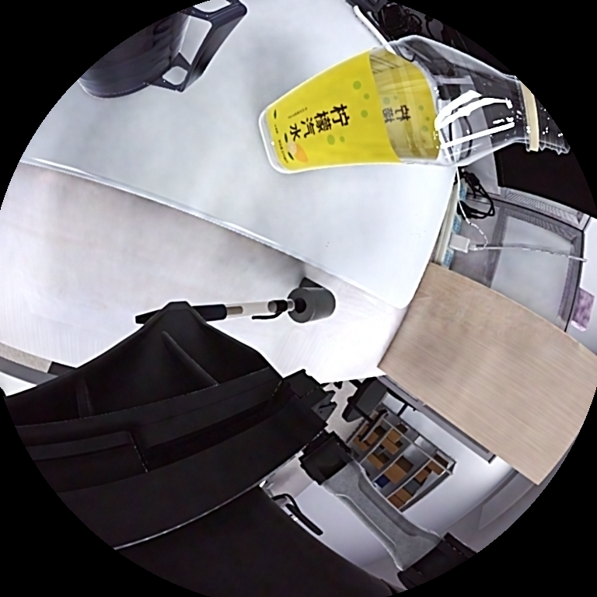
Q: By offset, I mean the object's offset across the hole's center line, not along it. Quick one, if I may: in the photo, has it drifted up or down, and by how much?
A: Up, 2 mm
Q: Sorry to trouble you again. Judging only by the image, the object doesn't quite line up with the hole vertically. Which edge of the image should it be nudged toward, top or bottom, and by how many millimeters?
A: Bottom, 2 mm
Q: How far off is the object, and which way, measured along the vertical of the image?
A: 2 mm toward the top
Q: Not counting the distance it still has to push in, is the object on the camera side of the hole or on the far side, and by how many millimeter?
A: On the far side, 3 mm.
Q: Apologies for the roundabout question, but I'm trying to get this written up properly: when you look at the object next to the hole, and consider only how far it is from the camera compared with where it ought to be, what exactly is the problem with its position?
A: It's too far from the camera
